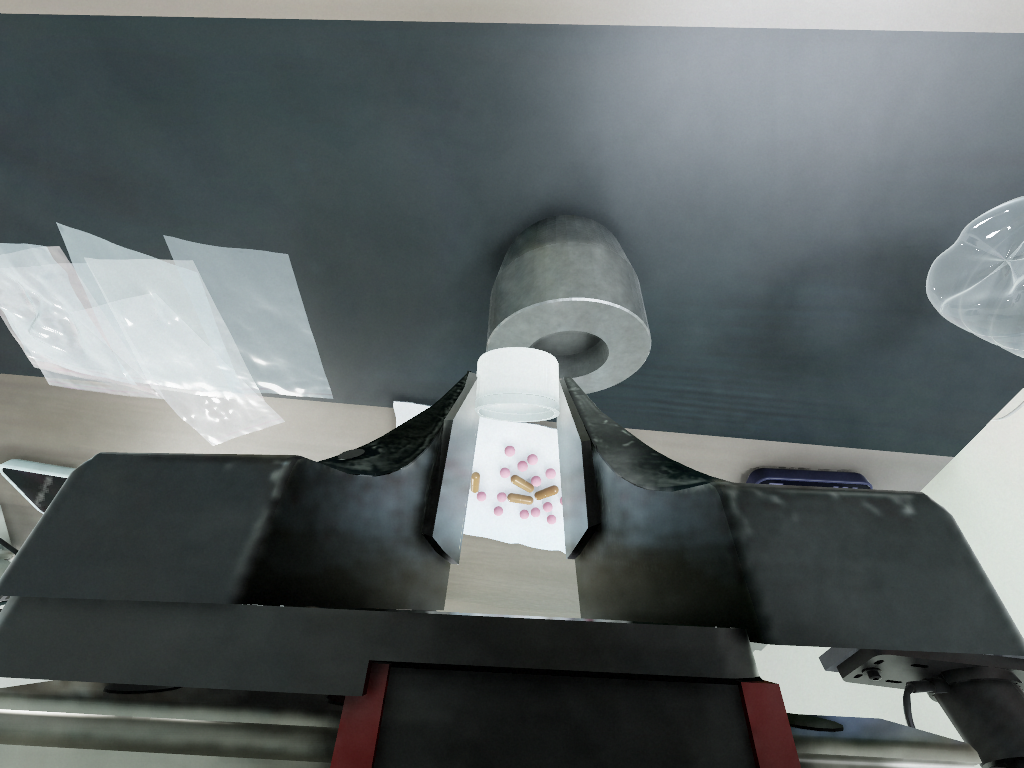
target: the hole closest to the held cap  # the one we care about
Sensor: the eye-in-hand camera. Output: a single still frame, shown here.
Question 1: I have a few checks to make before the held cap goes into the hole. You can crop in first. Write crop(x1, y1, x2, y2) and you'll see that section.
crop(330, 160, 670, 500)
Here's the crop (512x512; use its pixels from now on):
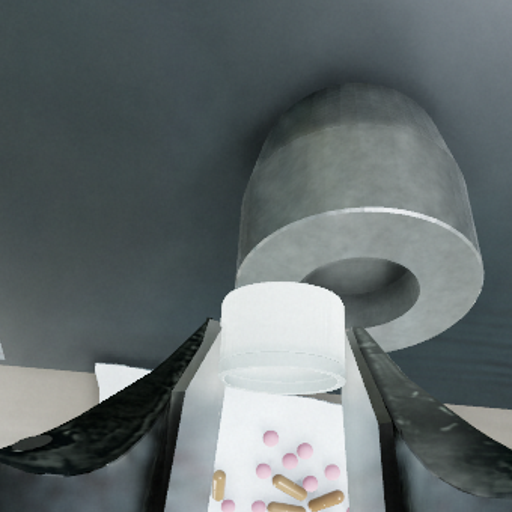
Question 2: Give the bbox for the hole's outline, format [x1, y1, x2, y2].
[294, 257, 420, 328]
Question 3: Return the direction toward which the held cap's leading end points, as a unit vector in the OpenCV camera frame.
[0.04, -0.95, 0.30]
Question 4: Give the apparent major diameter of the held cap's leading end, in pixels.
121 px
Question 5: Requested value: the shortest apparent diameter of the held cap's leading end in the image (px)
43 px
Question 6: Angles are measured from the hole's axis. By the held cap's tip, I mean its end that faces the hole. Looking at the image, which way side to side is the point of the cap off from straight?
Right
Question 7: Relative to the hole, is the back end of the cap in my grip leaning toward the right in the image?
No
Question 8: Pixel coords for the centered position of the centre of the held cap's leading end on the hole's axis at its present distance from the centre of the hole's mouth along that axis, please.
(357, 310)
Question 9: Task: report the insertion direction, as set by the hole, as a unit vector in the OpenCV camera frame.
[0.03, -0.85, 0.52]
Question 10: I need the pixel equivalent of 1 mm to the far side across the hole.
2.2
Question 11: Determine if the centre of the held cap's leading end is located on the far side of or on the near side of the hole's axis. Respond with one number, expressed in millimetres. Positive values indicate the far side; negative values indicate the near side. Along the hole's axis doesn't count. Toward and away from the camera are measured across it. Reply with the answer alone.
-4.0
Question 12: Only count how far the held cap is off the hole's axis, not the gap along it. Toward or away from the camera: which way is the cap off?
Toward the camera
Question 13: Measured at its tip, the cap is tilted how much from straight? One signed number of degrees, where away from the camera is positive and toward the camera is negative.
-14.0°
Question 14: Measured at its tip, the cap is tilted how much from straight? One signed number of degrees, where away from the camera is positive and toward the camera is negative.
-14.0°
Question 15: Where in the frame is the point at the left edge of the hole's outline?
(294, 298)
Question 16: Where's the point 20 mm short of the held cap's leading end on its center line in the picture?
(280, 377)
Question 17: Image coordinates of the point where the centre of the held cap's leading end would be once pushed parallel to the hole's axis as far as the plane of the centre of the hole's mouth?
(283, 289)
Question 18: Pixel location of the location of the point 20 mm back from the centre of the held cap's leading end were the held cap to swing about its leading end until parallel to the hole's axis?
(281, 370)
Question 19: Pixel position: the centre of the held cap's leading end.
(282, 303)
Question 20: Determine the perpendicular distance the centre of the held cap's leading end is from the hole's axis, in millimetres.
19.7 mm
